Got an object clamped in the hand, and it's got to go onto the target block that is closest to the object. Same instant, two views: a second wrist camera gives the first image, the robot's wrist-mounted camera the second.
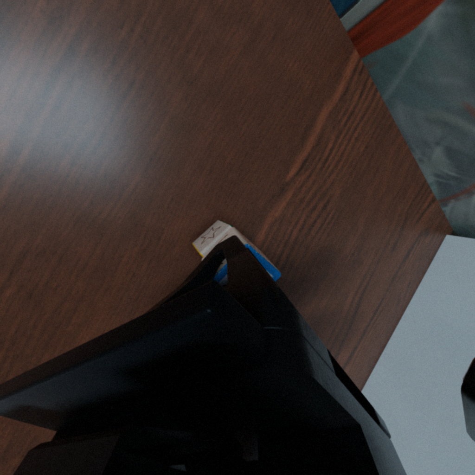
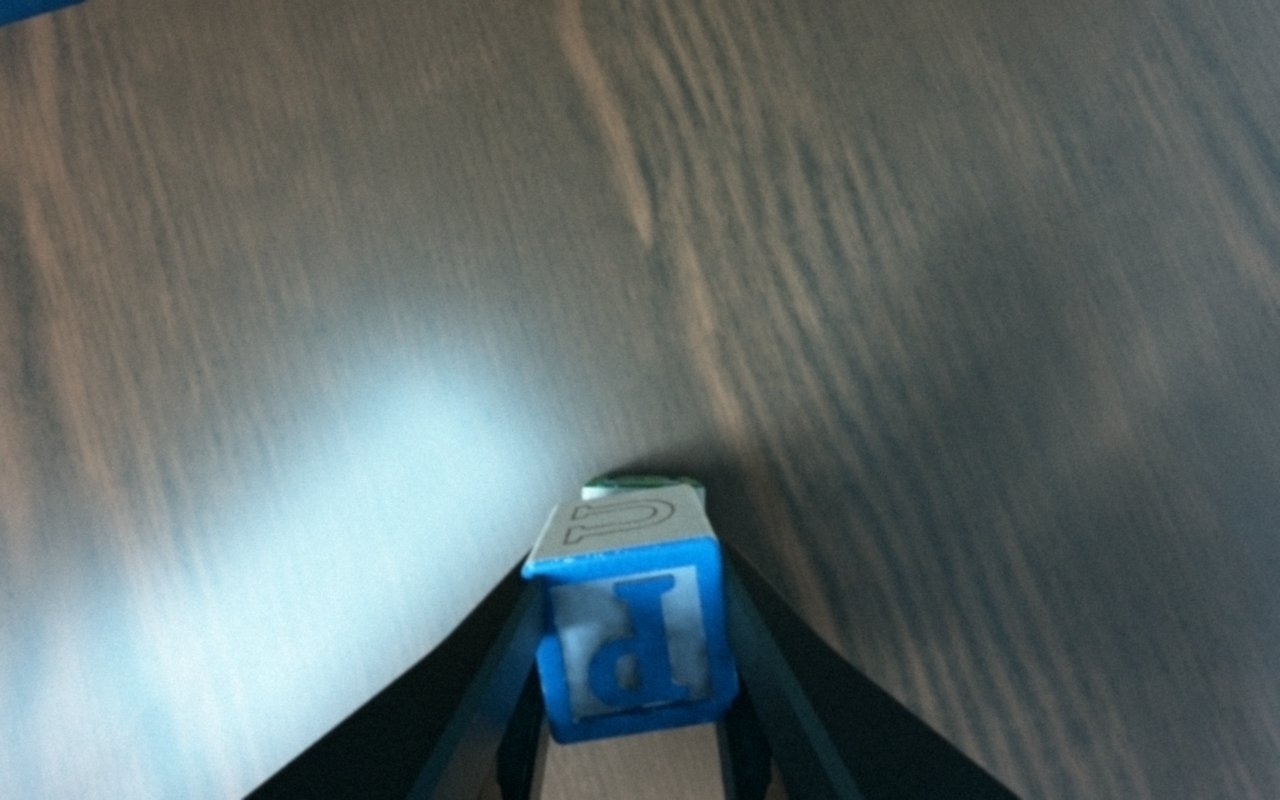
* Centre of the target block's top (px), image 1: (228, 253)
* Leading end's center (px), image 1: (232, 255)
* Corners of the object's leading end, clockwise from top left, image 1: (232, 225), (262, 252), (232, 283), (200, 259)
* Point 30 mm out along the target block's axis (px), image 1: (246, 268)
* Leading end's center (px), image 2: (633, 559)
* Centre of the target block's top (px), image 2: (643, 547)
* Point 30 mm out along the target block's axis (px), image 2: (648, 584)
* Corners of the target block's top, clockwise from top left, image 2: (582, 484), (704, 484), (706, 613), (580, 613)
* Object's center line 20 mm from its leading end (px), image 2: (633, 608)
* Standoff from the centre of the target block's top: 11.5 mm
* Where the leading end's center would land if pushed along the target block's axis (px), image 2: (632, 547)
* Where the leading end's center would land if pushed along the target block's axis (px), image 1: (226, 251)
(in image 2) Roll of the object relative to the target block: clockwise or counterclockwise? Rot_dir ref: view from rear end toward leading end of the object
Counterclockwise
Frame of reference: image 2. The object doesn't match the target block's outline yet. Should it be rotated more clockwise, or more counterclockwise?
It should be rotated more clockwise.
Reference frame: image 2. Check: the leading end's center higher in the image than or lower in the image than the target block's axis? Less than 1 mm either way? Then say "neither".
neither
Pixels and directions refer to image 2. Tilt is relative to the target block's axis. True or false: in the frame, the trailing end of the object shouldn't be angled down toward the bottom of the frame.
True
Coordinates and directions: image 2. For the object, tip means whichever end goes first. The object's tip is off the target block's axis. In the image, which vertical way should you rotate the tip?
Down
